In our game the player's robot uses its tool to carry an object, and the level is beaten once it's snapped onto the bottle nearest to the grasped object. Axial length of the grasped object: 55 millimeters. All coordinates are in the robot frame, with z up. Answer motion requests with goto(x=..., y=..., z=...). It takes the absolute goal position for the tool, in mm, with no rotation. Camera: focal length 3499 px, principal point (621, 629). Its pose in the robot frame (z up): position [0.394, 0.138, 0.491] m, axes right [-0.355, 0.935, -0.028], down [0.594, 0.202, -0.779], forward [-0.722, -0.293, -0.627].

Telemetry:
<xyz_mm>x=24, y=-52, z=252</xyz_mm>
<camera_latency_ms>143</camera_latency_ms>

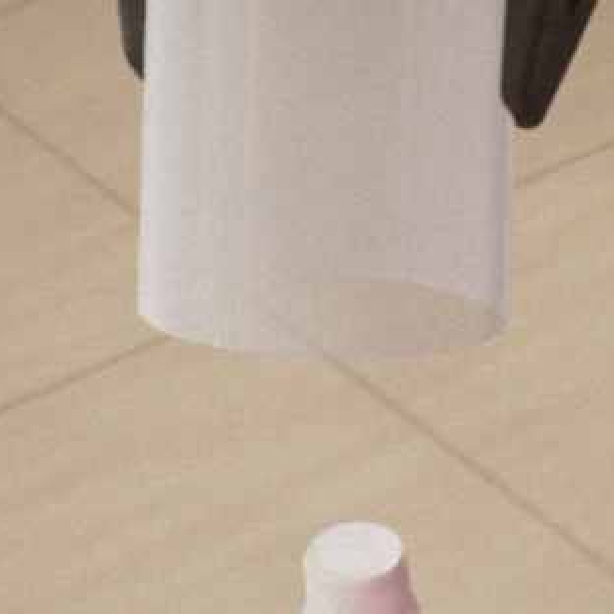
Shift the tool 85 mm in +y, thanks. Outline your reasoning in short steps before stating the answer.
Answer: Now at x=24, y=-52, z=252
Move by x=0, y=85, z=0
x: 24 + 0 = 24
y: -52 + 85 = 33
z: 252 + 0 = 252
=> goto(x=24, y=33, z=252)

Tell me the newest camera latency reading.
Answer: 143 ms

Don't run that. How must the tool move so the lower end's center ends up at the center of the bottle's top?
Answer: goto(x=27, y=-49, z=214)
